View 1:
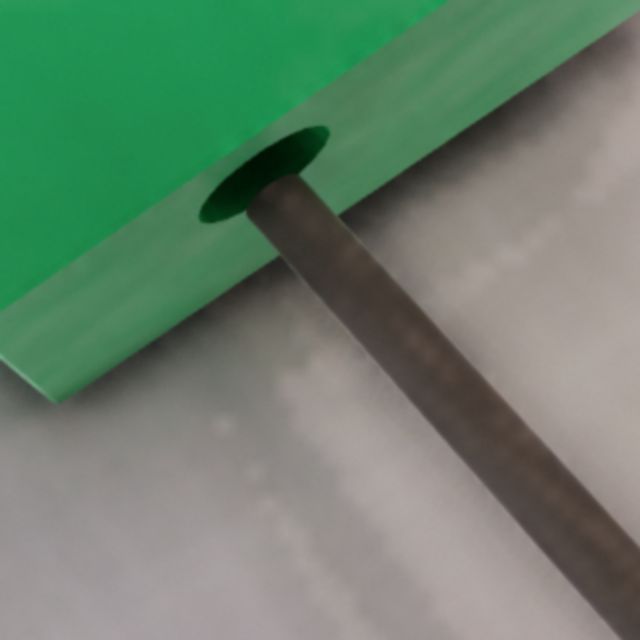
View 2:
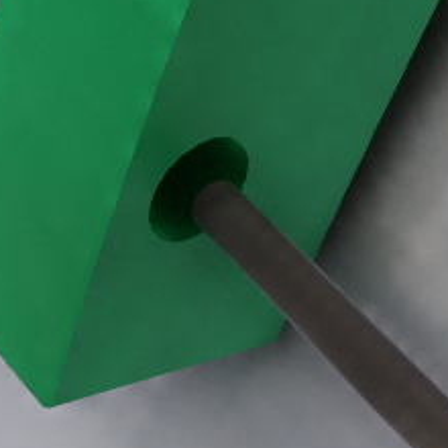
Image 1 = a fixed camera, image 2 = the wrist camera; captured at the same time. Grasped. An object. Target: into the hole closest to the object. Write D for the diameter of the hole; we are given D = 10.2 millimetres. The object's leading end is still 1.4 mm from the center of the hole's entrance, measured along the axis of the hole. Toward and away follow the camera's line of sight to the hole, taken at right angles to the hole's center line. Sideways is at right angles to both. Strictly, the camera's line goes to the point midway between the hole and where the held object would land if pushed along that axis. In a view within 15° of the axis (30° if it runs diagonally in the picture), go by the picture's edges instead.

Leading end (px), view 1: (273, 196)
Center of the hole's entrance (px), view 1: (264, 175)
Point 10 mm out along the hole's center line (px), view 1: (361, 293)
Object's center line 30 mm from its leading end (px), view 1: (603, 563)
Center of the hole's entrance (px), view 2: (199, 190)
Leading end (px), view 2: (214, 202)
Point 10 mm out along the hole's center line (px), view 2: (278, 262)
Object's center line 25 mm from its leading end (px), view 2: (408, 400)
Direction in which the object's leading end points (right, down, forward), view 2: [-0.63, -0.64, 0.44]
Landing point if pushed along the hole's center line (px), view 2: (203, 193)
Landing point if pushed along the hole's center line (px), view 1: (260, 180)
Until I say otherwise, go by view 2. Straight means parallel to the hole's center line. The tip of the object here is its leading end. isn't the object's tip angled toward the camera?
no
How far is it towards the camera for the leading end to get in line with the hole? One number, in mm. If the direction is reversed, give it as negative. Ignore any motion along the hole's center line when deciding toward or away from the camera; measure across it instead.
0.7
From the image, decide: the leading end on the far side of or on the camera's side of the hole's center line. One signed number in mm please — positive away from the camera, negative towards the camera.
0.7
